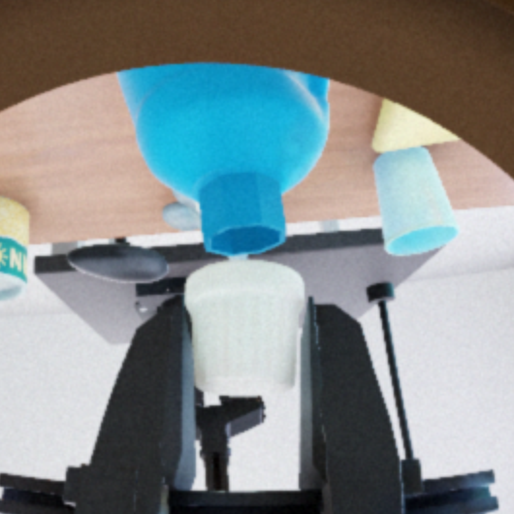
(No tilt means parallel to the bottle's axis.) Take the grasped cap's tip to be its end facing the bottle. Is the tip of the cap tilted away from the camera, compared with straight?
Yes

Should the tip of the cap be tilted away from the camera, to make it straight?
No

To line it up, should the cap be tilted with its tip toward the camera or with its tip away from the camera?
Tilt it 6.0° with its tip toward the camera.

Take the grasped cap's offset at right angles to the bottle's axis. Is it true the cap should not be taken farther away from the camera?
No

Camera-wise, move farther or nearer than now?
Farther

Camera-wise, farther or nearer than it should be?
Nearer

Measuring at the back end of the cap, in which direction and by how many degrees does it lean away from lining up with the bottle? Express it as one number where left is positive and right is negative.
+5.8°

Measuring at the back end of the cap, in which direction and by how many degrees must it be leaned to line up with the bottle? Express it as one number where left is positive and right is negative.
-5.8°

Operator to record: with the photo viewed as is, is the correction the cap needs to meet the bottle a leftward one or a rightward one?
Rightward

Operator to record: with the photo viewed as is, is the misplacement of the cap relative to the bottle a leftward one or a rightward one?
Leftward
